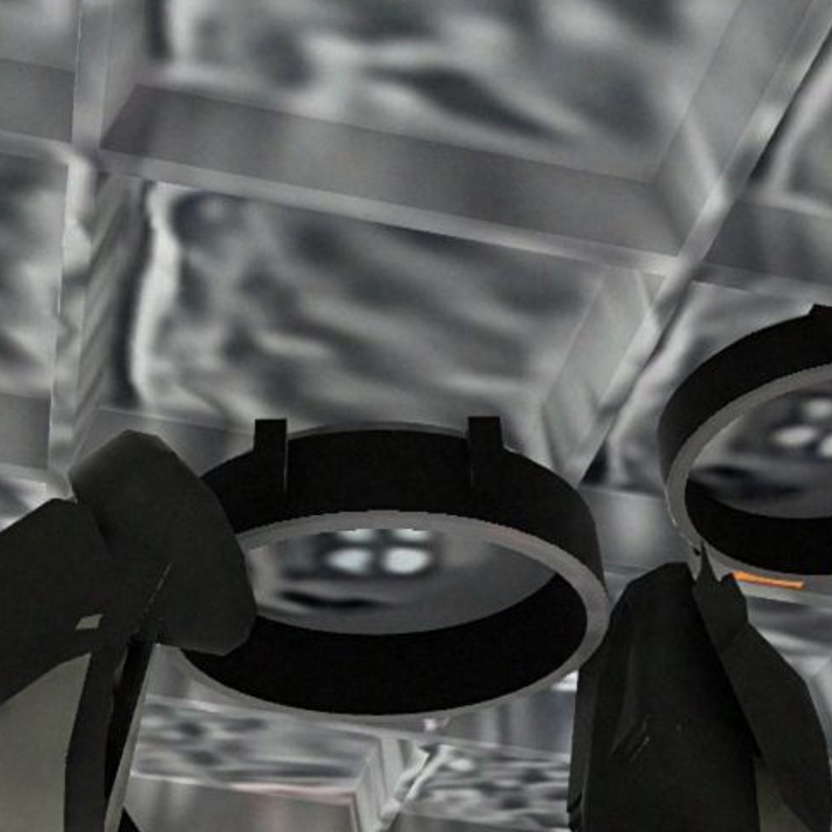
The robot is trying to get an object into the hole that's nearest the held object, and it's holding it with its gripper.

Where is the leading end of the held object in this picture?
[376, 528]
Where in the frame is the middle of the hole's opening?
[339, 383]
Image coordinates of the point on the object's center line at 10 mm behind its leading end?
[378, 615]
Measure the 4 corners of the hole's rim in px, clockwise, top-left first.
[96, 169], [668, 275], [523, 546], [68, 473]
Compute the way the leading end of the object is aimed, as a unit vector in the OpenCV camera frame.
[0.00, -0.71, 0.71]
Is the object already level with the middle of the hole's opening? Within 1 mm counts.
no
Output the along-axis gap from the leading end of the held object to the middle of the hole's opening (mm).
24
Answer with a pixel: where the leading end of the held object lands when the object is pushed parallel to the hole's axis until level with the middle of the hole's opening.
[379, 366]
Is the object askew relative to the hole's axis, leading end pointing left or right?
left
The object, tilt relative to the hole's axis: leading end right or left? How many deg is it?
2.3° left
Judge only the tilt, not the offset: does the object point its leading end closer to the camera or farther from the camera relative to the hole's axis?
closer
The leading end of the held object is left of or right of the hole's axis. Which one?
right
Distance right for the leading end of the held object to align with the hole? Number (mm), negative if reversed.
-5
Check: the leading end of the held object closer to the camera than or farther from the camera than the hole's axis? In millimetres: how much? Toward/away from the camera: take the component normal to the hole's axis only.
3 mm closer
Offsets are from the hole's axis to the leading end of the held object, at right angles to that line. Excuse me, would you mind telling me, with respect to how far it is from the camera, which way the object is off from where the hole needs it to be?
Too near the camera
